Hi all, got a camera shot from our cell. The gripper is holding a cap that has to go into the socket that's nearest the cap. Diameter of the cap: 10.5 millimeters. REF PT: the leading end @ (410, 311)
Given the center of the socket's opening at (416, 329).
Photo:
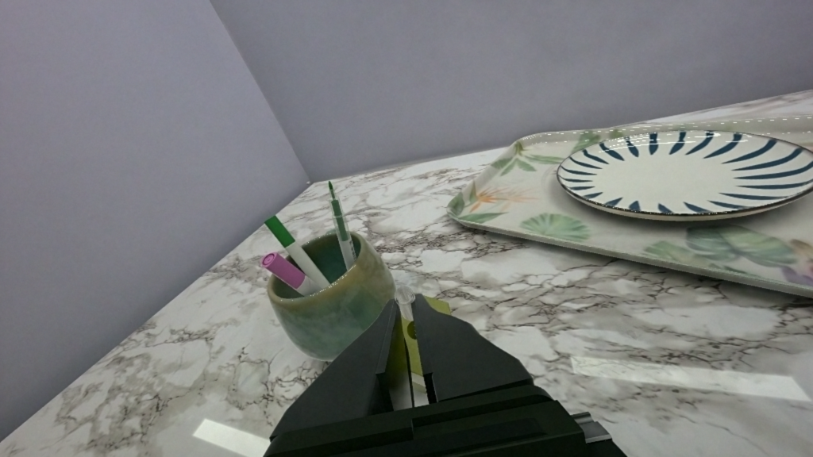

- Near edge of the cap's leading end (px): (413, 320)
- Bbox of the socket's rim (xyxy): [407, 319, 426, 339]
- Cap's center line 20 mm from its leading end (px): (407, 304)
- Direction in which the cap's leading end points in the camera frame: [0.09, 0.47, 0.88]
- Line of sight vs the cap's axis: 10.9 degrees
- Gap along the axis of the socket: 33.8 mm
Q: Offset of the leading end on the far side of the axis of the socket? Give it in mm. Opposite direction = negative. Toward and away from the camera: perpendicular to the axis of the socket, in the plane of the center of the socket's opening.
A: -1.7
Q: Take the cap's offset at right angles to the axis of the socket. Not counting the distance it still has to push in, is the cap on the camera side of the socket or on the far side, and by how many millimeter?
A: On the camera side, 1.7 mm.
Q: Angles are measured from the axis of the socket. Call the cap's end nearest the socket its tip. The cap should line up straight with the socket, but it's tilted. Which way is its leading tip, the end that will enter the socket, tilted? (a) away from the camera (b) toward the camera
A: a
